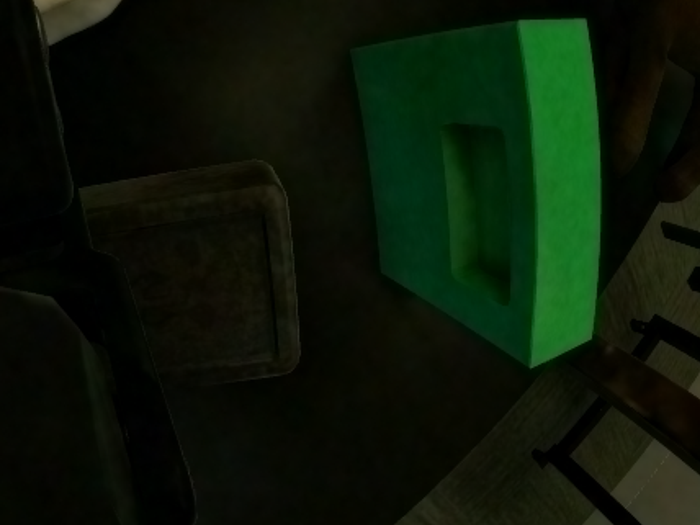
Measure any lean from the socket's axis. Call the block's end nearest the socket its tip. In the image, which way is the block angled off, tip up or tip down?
Tip down
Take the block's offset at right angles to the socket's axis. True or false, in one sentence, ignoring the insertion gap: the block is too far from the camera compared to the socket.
False, it is not too far from the camera.
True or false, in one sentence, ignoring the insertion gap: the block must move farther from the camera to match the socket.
True, it must move farther from the camera.
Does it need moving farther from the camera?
Yes.
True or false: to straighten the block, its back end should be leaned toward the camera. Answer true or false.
true
